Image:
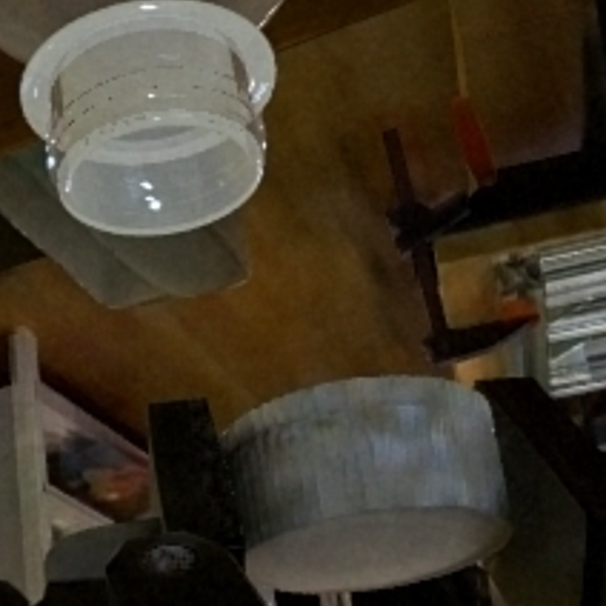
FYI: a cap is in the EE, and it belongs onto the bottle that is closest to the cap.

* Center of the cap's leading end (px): [351, 431]
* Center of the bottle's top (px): [160, 181]
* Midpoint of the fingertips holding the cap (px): [338, 464]
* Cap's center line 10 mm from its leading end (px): [366, 514]
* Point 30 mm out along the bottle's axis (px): [189, 404]
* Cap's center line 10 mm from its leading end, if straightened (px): [366, 514]
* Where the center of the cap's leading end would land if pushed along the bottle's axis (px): [305, 179]

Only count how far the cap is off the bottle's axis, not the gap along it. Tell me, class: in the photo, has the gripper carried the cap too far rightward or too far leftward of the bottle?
It has carried it too far rightward.

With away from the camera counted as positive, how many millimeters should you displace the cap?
-5 mm

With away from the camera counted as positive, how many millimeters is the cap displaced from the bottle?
5 mm
